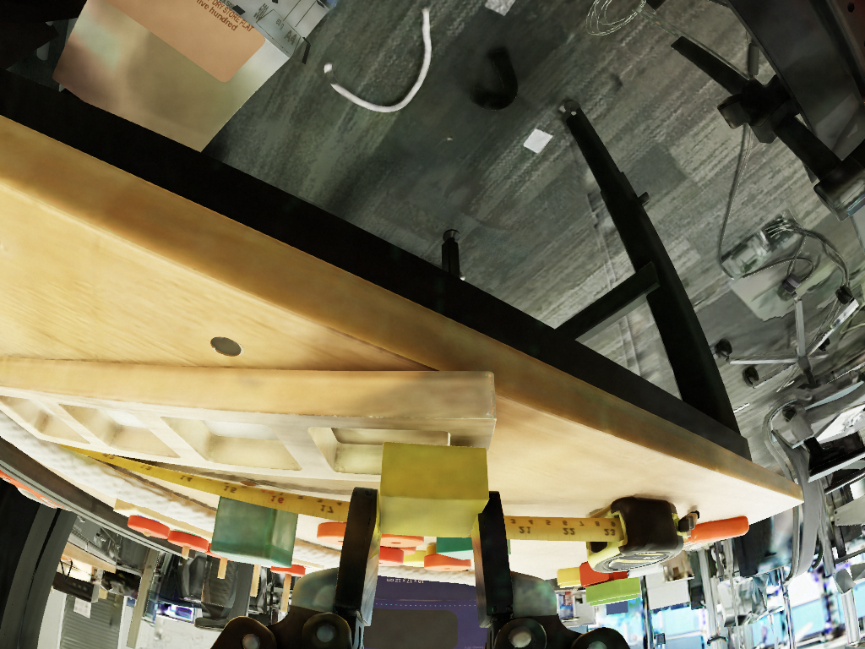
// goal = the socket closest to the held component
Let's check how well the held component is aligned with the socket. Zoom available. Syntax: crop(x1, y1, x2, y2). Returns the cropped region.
crop(180, 249, 580, 649)
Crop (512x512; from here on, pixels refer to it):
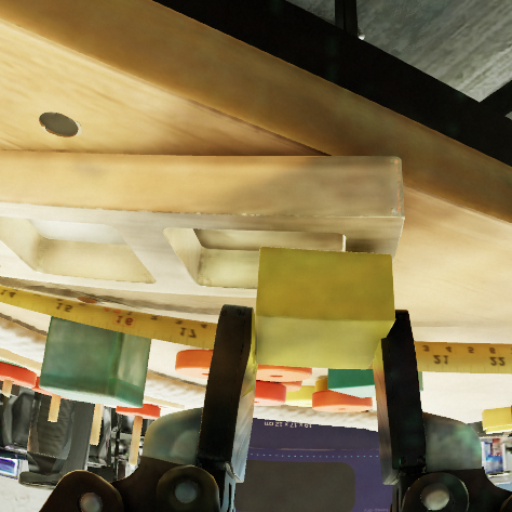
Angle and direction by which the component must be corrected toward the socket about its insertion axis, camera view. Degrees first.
7° counterclockwise
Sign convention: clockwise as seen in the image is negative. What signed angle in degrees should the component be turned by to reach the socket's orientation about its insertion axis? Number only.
7
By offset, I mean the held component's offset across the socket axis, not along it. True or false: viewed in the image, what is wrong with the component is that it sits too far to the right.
True
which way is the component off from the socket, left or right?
right
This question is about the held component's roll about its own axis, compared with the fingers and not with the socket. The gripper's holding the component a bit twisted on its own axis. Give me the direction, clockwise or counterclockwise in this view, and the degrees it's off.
Clockwise, 6°
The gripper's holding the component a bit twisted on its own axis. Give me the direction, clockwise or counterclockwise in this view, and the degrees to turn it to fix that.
Counterclockwise, 6°
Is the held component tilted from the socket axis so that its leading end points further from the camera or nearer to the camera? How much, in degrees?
7 degrees further
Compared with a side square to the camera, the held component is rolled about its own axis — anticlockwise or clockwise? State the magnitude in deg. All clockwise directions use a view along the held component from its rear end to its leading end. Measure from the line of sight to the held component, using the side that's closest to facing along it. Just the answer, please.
5 degrees clockwise
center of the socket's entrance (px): (261, 263)
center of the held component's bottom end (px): (319, 283)
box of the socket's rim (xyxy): [160, 225, 346, 290]
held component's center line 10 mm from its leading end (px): (318, 322)
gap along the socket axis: 4.6 mm
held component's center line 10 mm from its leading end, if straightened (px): (318, 323)
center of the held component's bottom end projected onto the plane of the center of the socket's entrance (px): (319, 265)
